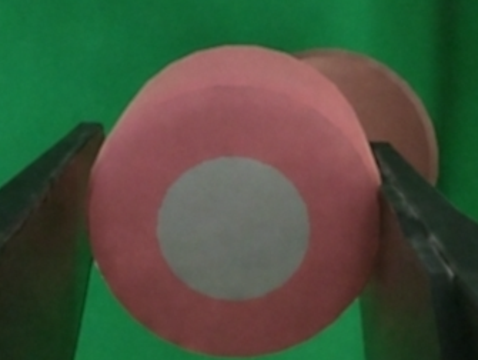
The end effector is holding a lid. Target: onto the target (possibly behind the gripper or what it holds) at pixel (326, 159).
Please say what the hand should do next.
Tilt the lid's tail end 2° to the right and 16° toward the top of the picture, pivoting on its leading end. Shift the lid 16 mm to the right and 2 mm toward the top of the picture. Then slide it straight on.
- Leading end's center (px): (240, 172)
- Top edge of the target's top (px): (326, 47)
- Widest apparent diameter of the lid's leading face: 258 px
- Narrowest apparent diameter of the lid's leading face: 244 px
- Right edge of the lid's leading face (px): (369, 174)
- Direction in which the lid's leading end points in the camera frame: [0.03, -0.21, 0.98]
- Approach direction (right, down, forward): [-0.01, 0.07, 1.00]

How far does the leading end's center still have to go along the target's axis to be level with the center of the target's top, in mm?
Unclear from nearly end-on: roughly 0 to 13 mm. A look from the side would help.
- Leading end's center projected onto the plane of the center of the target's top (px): (240, 169)
